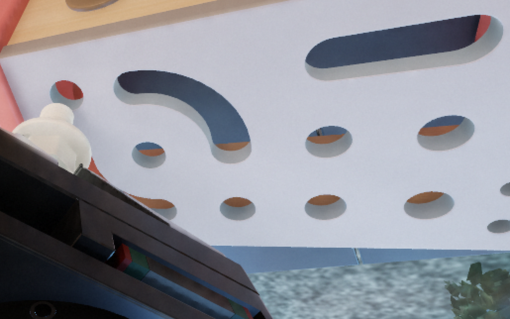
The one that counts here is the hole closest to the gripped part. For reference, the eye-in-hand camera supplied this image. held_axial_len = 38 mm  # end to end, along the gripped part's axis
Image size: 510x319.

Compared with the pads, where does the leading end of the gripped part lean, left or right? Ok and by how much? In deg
0 degrees

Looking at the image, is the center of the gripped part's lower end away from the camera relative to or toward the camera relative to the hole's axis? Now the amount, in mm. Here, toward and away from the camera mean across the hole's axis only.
away, 2.8 mm

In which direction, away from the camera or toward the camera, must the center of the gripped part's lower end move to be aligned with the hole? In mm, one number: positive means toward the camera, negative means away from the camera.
2.8

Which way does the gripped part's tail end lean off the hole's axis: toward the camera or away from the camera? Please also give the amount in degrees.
toward, 3 degrees

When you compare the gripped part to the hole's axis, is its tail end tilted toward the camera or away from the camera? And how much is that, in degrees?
toward, 3 degrees

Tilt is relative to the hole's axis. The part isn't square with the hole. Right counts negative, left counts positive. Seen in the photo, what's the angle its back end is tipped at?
-8°

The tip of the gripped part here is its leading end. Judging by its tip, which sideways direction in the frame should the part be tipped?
Right
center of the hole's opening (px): [66, 95]
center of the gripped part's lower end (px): [58, 113]
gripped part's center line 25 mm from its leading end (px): [50, 151]
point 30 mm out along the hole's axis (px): [46, 136]
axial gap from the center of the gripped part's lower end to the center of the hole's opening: 10.3 mm
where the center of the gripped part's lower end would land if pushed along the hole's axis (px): [65, 100]
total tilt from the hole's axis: 8 degrees
